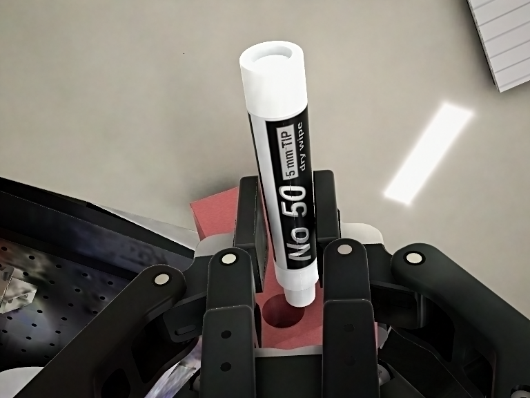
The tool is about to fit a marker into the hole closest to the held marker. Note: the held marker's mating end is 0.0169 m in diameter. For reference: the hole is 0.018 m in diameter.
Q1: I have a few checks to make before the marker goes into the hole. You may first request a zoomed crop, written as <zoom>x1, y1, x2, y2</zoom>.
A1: <zoom>200, 160, 410, 370</zoom>
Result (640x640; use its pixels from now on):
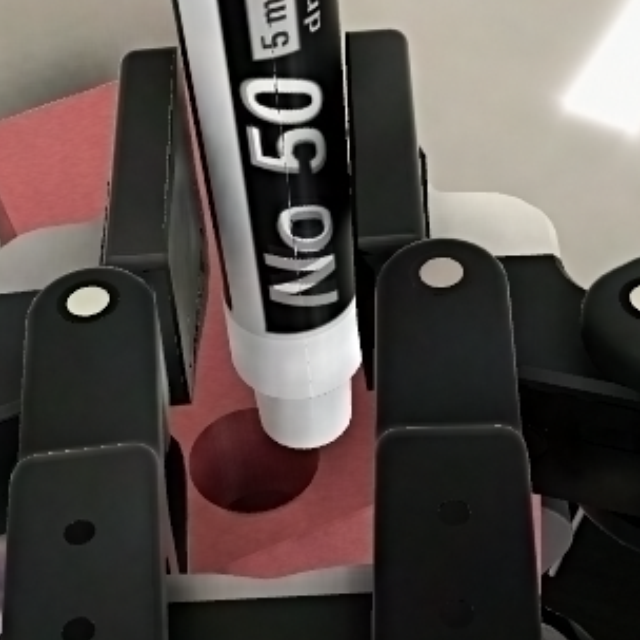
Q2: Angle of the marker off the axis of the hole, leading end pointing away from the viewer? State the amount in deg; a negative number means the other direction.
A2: 0
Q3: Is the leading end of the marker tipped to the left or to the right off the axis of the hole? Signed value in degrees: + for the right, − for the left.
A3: -1
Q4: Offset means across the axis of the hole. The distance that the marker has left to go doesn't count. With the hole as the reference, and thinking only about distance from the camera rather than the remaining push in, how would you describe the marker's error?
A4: Closer to the camera than the target
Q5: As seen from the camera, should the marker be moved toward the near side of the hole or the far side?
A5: far
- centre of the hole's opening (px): (253, 458)
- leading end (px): (305, 412)
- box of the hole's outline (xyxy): [188, 407, 319, 513]
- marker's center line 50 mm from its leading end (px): (271, 124)
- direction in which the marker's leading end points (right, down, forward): [0.12, 0.76, 0.64]
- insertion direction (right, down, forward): [0.13, 0.76, 0.64]
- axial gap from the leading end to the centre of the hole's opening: 11.5 mm
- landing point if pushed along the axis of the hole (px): (313, 467)
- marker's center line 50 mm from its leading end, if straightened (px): (265, 122)
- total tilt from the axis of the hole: 1 degree
